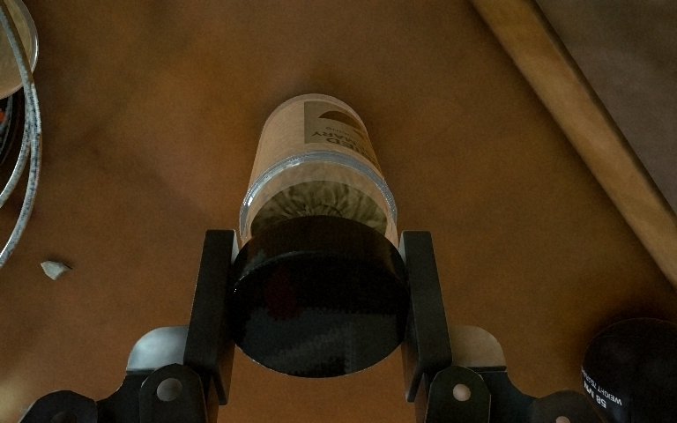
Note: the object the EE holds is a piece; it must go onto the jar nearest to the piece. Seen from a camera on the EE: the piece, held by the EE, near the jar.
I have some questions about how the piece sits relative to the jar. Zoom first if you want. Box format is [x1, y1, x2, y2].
[200, 63, 560, 423]
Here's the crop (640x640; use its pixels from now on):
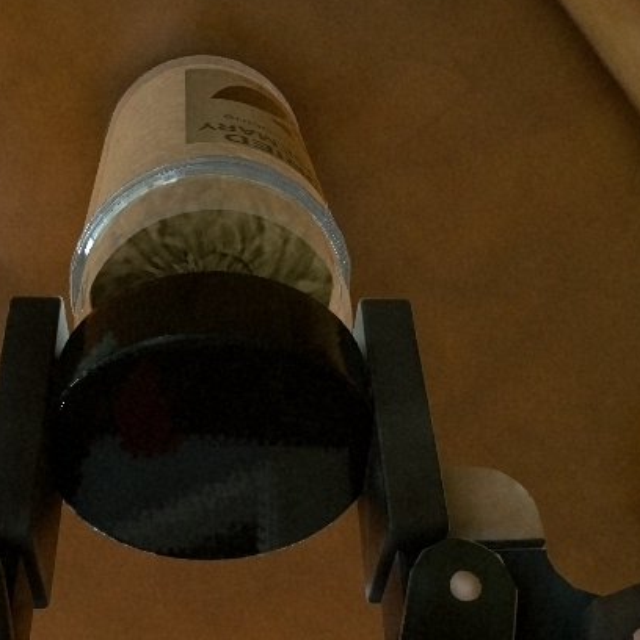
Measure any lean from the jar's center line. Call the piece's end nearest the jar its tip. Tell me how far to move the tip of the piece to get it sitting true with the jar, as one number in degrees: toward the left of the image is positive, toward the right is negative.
2°
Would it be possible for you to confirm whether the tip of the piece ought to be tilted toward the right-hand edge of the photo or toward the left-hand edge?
It ought to be tilted toward the left-hand edge.
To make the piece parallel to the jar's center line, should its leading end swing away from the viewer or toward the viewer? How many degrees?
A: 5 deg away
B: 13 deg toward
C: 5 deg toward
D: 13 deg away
D
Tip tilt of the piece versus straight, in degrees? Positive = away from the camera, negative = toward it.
-13°
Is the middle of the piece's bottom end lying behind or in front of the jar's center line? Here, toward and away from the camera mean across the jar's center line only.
behind
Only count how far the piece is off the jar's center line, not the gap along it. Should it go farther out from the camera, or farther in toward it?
Farther in toward the camera, 7.2 mm.
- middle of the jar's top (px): [214, 331]
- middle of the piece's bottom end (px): [211, 393]
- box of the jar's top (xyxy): [76, 203, 351, 446]
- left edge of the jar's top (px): [73, 339]
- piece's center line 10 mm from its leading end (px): [212, 445]
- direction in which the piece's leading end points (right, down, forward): [-0.03, -0.60, 0.80]
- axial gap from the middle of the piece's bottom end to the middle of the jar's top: 5.1 mm
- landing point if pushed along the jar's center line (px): [210, 374]
